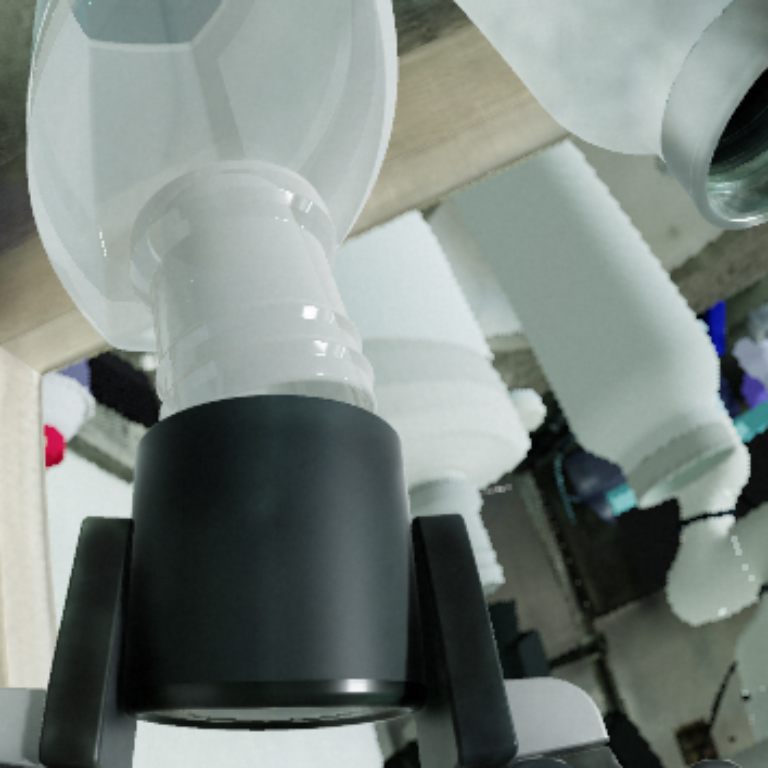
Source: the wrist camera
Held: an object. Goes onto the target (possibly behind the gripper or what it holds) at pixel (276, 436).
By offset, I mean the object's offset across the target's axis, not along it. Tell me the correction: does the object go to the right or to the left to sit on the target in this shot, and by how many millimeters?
To the right, 2.0 millimeters
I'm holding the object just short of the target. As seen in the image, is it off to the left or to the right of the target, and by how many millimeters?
To the left, 2.0 mm
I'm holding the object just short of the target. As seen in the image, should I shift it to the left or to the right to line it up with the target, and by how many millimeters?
To the right, 2.0 mm
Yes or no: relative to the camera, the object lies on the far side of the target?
No
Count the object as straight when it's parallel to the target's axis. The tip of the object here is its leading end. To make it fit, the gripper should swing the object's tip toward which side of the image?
Left
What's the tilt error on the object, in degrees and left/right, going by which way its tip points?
11° right
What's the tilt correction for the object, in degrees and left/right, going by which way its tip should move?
11° left
